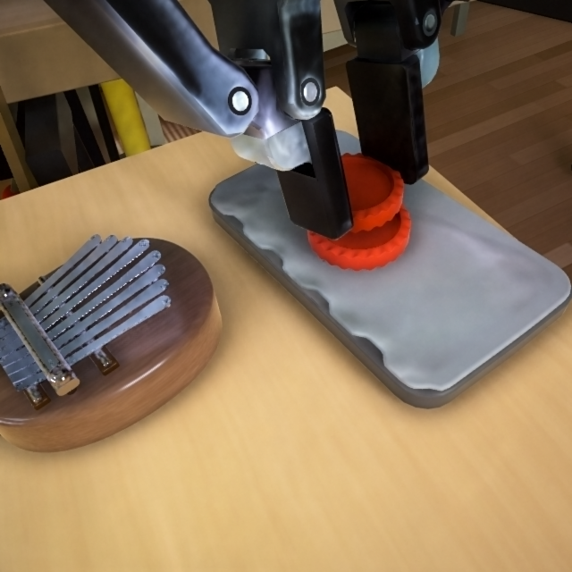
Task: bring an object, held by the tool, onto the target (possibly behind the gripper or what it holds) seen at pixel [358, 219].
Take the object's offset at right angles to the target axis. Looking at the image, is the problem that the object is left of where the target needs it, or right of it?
It's left of it.
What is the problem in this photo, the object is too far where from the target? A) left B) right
A
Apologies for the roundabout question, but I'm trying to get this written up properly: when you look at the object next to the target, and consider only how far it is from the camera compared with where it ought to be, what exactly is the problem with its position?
It's too far from the camera
